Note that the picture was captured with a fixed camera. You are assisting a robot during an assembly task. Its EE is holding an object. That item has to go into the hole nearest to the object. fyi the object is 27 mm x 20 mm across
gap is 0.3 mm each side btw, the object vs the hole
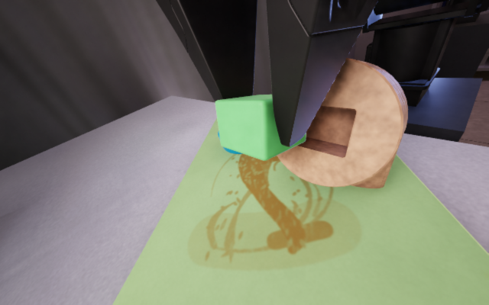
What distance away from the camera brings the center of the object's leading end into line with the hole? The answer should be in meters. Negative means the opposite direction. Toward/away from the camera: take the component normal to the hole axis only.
-0.0101

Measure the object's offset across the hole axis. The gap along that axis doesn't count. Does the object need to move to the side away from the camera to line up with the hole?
No

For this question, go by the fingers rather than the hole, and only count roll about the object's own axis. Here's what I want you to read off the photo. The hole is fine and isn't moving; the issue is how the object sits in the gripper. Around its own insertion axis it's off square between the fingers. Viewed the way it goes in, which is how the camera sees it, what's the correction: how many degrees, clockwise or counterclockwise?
6 degrees clockwise

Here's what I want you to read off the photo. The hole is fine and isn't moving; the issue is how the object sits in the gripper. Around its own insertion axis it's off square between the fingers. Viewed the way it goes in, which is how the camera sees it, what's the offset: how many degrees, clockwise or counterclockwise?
6 degrees counterclockwise

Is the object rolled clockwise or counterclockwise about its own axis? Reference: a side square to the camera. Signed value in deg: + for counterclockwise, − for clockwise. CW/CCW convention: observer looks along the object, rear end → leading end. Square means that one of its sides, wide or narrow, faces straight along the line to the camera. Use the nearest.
-16

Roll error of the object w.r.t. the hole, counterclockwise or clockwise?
counterclockwise

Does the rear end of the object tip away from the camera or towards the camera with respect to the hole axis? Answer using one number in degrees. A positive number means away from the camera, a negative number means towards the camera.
3
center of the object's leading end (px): (281, 116)
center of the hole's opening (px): (316, 129)
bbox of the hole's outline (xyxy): [288, 103, 357, 158]
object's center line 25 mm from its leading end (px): (240, 127)
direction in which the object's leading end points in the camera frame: [0.74, -0.29, 0.60]
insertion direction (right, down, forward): [0.70, -0.29, 0.65]
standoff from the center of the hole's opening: 0.0083 m
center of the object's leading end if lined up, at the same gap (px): (308, 133)
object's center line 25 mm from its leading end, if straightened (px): (243, 126)
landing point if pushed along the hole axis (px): (290, 113)
